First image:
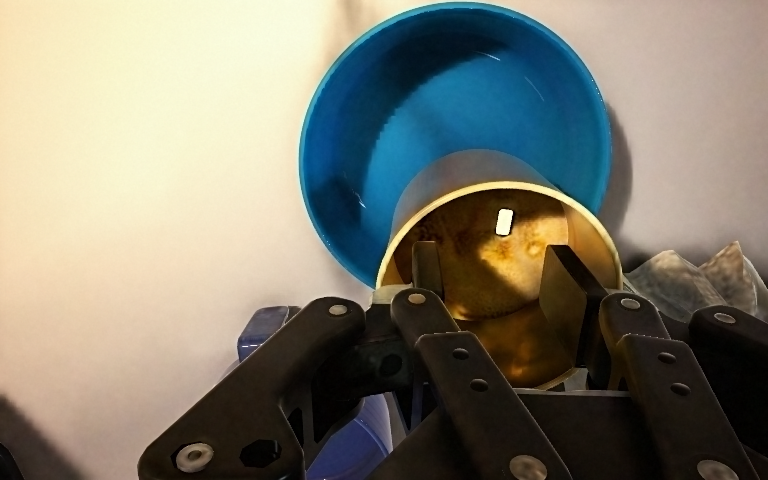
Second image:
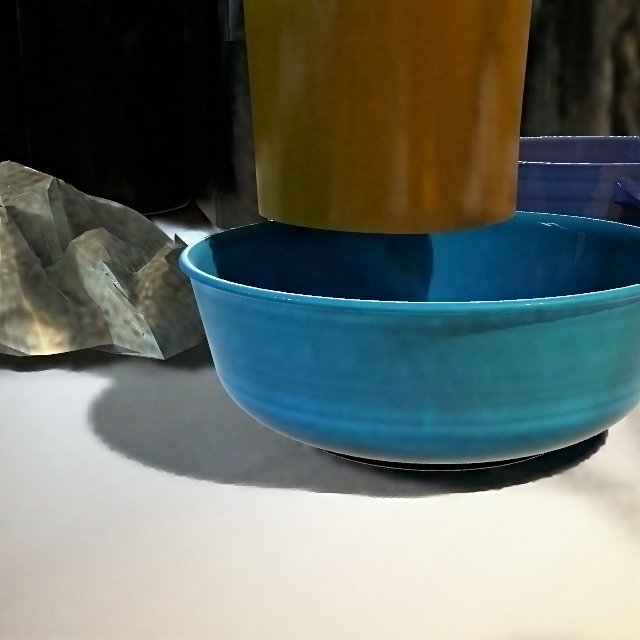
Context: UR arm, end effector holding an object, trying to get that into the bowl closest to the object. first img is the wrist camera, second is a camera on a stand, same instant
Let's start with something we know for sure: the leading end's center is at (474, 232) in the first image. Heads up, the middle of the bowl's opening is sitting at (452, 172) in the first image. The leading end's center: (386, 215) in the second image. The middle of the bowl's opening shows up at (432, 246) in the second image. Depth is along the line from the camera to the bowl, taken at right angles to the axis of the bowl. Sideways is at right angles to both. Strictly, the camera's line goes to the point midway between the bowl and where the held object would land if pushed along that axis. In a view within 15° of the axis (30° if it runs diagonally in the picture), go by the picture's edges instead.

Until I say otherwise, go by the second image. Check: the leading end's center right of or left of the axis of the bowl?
left
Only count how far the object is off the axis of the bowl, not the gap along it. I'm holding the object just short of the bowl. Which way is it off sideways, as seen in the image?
Left.
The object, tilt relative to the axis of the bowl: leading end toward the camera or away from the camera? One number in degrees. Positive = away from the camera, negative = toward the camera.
-2
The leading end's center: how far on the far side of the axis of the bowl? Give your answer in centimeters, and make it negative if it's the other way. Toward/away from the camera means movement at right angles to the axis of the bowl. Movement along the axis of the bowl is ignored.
2.19
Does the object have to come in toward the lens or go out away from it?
in
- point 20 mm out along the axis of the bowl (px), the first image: (457, 186)
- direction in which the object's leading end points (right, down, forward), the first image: [0.04, -0.39, 0.92]
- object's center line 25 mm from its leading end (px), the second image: (386, 115)
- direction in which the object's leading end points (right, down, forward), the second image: [0.01, 0.98, 0.22]
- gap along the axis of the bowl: 0.38 cm
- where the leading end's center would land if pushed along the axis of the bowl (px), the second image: (386, 230)
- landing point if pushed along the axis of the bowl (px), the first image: (473, 228)
